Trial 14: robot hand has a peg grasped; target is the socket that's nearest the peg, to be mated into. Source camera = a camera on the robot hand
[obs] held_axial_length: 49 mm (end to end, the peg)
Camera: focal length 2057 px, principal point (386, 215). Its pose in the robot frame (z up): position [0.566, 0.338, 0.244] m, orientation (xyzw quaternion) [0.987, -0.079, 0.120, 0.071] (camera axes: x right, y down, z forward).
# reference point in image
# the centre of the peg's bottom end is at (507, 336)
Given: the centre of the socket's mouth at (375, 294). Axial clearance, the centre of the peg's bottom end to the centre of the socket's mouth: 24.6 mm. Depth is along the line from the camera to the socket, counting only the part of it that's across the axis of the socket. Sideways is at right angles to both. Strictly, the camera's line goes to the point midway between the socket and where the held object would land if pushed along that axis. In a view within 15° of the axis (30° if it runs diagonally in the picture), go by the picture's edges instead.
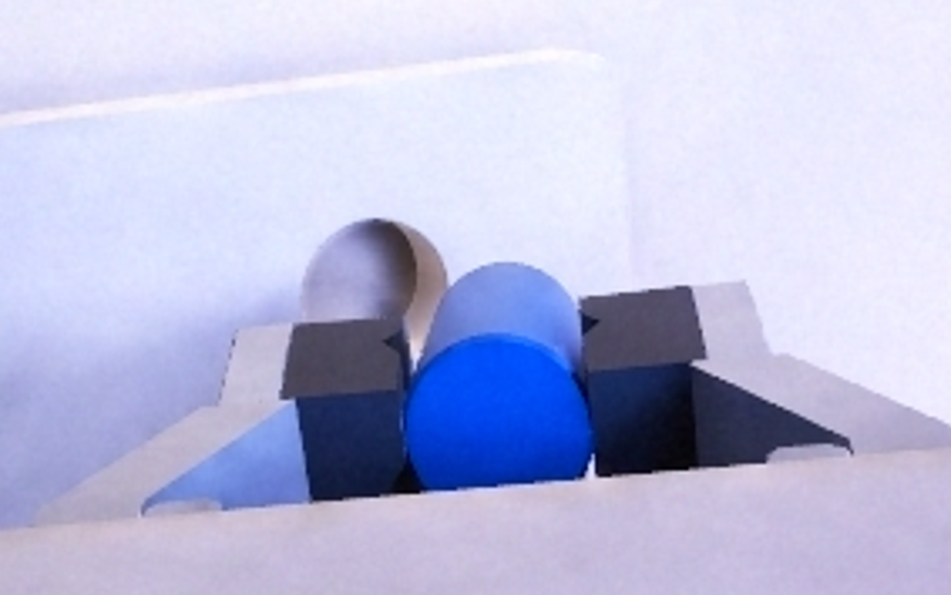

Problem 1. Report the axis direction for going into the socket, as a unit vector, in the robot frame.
[0.00, 0.00, -1.00]
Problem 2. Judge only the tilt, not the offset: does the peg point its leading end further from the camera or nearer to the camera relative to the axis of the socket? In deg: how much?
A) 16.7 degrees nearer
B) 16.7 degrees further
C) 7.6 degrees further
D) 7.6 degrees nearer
B
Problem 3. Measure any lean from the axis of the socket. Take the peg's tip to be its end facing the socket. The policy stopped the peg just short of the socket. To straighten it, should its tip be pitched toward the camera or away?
Its tip should be pitched toward the camera.
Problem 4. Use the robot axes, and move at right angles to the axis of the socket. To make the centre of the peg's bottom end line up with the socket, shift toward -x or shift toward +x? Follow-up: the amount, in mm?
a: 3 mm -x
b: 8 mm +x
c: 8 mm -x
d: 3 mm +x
c
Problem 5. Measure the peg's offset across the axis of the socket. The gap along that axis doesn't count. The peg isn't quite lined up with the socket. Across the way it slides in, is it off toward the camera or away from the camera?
away
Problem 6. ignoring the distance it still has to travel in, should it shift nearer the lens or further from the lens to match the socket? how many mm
nearer the lens, 7 mm
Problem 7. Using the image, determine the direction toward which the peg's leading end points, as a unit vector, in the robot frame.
[0.31, -0.07, -0.95]
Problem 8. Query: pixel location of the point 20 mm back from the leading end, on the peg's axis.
(503, 369)
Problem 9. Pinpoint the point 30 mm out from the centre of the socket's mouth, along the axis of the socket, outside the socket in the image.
(448, 342)
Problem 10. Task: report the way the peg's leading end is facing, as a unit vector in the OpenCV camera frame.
[0.07, -0.10, 0.99]
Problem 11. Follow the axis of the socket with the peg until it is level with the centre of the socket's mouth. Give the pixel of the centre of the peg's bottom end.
(441, 298)
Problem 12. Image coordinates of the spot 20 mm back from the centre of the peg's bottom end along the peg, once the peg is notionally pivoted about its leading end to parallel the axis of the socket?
(571, 373)
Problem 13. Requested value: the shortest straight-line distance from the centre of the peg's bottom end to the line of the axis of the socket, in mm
8
